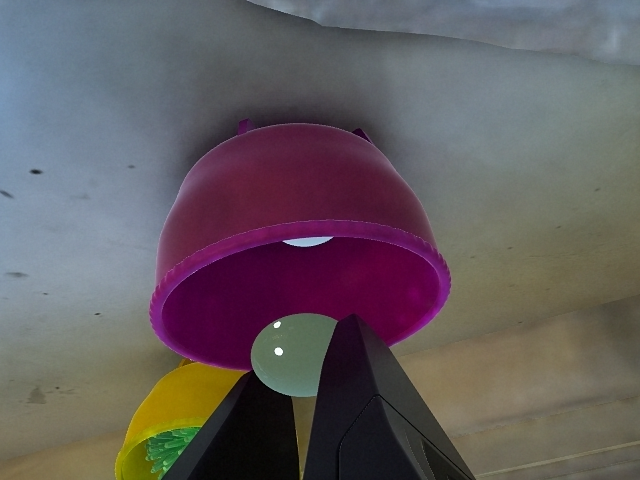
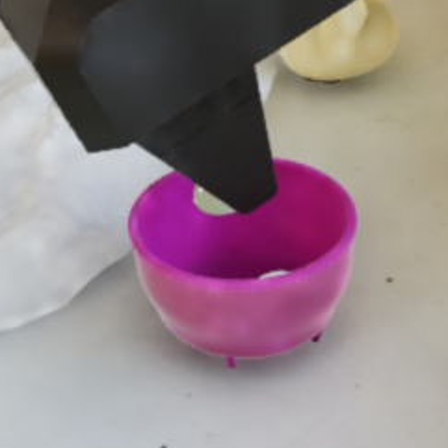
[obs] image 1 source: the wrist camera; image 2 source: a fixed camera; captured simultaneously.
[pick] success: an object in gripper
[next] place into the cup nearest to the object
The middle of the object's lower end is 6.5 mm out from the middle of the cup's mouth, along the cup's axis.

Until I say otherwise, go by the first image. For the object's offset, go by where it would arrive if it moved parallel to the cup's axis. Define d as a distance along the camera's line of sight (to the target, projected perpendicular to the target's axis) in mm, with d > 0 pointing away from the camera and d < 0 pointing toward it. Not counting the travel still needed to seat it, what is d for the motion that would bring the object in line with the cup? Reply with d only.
1
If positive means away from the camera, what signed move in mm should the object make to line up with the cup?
+1 mm
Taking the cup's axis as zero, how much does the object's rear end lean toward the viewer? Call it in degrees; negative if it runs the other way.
19
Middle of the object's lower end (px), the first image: x=304, y=344
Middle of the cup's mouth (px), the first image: x=304, y=315
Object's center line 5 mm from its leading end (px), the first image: x=305, y=364
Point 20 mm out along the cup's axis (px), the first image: x=316, y=414
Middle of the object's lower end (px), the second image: x=235, y=194
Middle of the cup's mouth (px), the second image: x=239, y=214
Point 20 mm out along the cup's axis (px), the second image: x=235, y=149
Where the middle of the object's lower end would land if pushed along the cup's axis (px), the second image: x=236, y=215
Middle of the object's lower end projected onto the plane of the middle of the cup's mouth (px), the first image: x=300, y=313
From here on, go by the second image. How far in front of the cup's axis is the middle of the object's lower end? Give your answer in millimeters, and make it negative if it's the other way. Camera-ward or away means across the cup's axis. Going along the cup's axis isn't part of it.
0
